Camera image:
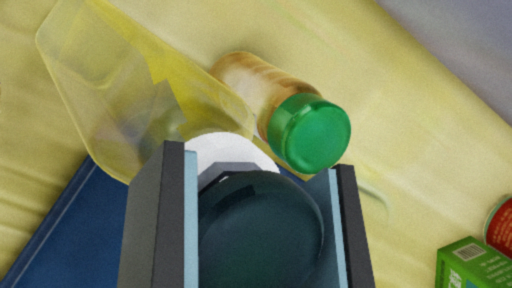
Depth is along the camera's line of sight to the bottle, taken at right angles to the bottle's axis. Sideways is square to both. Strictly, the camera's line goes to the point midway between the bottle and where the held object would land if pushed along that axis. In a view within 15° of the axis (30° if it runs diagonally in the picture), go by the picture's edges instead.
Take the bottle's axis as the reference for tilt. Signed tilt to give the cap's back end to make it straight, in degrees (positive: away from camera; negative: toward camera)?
+6°
